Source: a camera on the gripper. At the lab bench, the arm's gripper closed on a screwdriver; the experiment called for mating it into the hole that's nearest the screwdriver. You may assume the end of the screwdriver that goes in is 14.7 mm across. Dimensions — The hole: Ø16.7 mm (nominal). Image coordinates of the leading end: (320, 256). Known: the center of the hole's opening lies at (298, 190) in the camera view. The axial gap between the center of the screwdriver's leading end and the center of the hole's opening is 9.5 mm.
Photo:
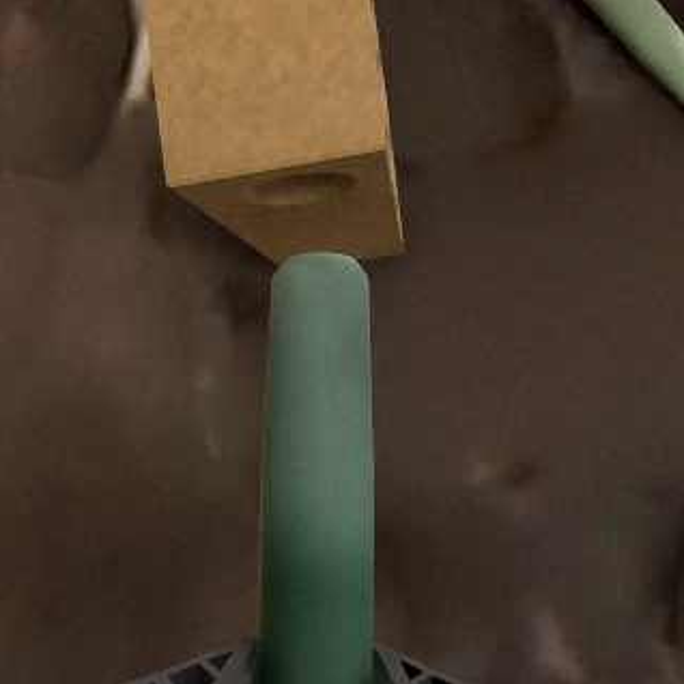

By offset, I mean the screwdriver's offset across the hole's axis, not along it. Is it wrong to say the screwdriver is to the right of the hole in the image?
No
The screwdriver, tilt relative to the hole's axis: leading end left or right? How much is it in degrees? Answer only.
8 deg right
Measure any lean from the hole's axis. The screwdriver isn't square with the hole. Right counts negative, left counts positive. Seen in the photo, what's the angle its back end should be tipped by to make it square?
-8°
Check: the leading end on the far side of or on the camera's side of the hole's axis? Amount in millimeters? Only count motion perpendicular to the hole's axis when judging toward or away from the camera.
1.6 mm to the far side
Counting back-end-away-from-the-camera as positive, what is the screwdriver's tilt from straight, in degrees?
-8 degrees
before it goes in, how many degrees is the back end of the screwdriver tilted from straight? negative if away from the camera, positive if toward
+8°
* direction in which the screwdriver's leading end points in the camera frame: [0.02, -1.00, 0.09]
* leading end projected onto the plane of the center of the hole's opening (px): (312, 190)
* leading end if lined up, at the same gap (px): (306, 256)
